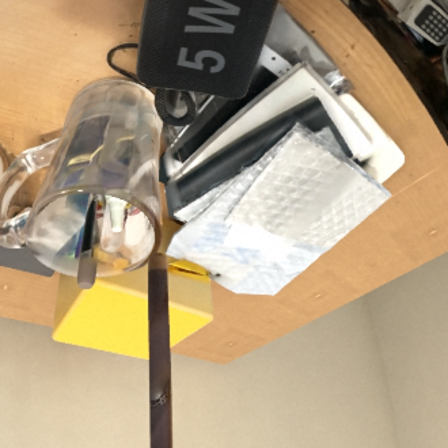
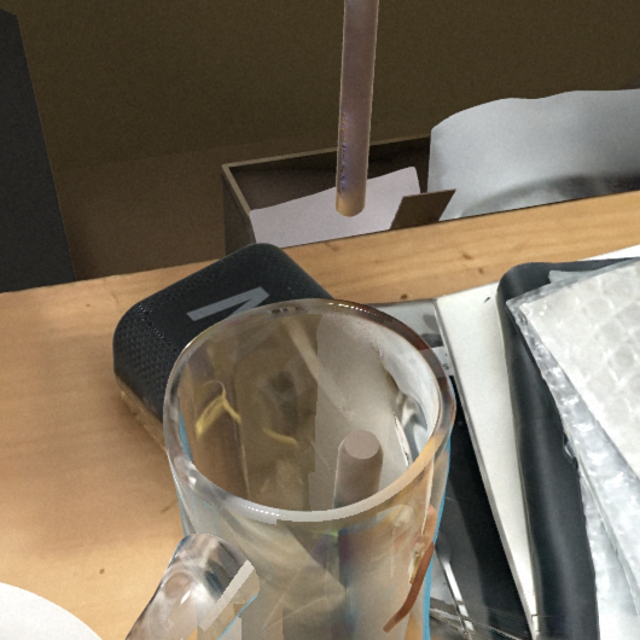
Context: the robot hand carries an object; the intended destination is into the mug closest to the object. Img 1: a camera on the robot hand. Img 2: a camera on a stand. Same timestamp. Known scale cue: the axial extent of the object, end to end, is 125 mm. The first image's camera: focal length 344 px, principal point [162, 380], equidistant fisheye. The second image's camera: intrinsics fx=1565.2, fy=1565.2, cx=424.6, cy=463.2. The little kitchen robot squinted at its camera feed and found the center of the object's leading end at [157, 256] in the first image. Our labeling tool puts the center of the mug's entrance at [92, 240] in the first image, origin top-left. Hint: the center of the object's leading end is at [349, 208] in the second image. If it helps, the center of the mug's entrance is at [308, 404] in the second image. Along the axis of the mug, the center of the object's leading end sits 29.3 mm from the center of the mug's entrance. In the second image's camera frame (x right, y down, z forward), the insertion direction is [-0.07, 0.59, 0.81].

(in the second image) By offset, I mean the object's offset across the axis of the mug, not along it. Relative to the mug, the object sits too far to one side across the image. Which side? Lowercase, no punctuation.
right
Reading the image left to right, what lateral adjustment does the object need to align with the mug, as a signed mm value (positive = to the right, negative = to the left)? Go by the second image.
-8.5 mm
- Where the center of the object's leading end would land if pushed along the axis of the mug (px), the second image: [346, 290]
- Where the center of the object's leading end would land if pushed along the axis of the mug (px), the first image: [156, 209]
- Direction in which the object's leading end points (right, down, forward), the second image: [-0.07, 0.58, 0.81]
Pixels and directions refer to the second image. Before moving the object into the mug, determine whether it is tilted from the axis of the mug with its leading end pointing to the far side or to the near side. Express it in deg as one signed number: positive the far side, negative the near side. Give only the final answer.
1
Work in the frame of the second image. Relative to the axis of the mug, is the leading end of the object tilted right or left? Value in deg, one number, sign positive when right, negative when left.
0
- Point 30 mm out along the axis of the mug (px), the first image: [87, 286]
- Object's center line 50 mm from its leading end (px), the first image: [159, 368]
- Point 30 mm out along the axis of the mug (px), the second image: [310, 322]
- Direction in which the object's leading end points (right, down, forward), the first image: [-0.02, -0.95, 0.31]
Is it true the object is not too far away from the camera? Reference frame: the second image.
No
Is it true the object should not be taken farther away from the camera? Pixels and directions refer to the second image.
Yes
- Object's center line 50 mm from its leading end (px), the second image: [357, 44]
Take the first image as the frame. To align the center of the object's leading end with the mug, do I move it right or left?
Left
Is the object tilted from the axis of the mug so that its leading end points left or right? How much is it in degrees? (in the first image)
0°
